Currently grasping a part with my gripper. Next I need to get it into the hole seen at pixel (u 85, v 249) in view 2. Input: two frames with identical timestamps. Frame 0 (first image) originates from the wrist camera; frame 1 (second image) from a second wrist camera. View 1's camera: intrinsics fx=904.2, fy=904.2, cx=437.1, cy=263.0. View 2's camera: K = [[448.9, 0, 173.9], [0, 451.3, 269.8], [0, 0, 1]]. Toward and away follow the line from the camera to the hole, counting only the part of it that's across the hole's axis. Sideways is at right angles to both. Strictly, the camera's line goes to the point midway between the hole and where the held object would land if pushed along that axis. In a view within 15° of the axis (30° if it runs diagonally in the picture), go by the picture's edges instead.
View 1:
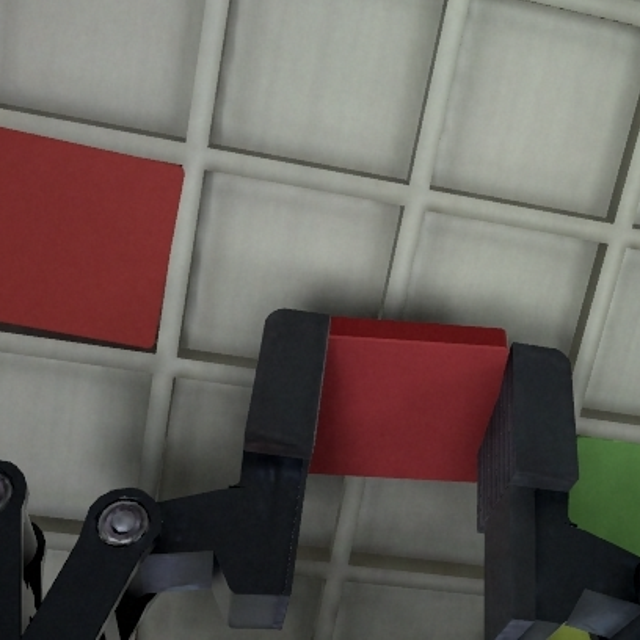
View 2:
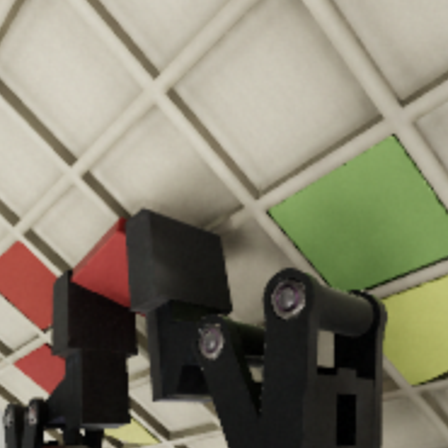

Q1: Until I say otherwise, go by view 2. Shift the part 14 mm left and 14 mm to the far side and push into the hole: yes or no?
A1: No. Tilt the part's back end 20° left and 6° to the near side, pivoting on its leading end. Turn it 7° clockwise, as seen from its back end. Then make that move, and push it straight in.
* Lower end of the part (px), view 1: [398, 394]
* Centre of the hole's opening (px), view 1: [289, 282]
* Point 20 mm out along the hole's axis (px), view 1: [284, 336]
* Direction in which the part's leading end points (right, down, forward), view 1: [-0.03, -0.60, 0.80]
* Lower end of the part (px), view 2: [144, 270]
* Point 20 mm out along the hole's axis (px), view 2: [41, 301]
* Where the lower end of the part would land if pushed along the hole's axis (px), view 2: [155, 252]
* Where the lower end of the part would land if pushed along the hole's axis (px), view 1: [394, 372]

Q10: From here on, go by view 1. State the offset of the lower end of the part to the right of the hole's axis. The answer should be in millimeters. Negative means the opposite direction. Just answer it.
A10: 13
